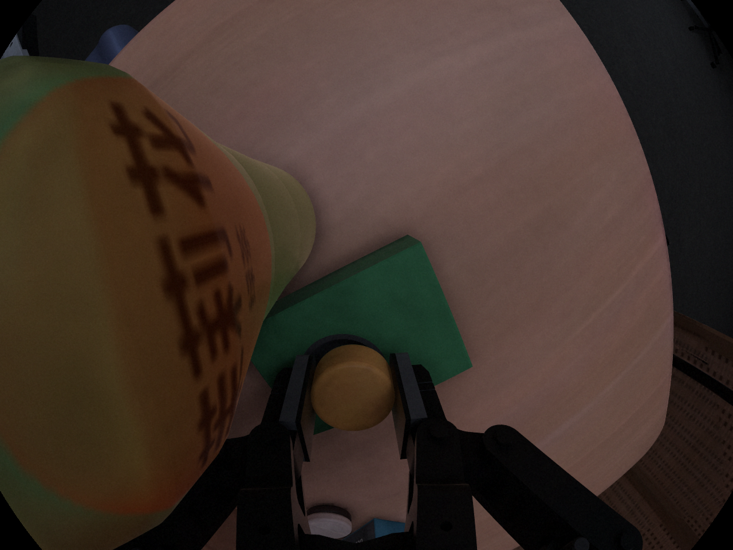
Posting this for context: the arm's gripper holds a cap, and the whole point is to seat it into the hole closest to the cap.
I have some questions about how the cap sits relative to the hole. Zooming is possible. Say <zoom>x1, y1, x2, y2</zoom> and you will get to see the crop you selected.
<zoom>240, 260, 430, 450</zoom>
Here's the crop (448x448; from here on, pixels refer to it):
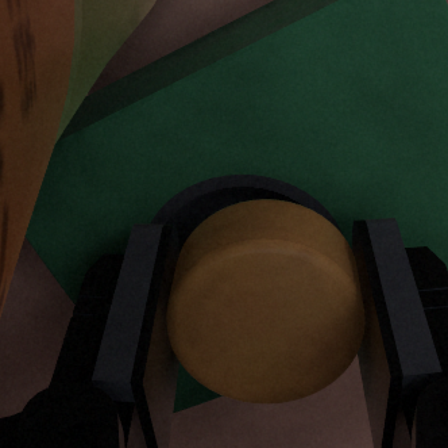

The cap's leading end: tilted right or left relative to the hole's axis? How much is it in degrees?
1° right

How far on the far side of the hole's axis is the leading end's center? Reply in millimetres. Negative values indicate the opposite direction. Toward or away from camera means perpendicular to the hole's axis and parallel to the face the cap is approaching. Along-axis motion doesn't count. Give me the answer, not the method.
-8.2

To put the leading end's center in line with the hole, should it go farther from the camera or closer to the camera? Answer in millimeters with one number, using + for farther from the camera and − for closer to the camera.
8.2

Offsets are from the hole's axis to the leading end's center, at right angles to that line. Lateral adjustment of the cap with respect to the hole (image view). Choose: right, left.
Left

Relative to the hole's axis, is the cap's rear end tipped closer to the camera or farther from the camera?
Closer

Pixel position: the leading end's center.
(266, 279)

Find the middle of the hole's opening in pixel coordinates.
(244, 267)

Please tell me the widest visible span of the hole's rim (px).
181

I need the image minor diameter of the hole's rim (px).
149

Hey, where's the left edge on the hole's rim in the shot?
(154, 264)

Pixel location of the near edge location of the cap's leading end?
(268, 196)

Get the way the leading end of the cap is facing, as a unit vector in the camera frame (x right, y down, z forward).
[-0.04, -0.16, 0.99]

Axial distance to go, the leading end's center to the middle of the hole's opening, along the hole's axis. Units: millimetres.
16.3 mm

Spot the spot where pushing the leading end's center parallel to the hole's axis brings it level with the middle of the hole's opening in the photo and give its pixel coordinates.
(265, 232)
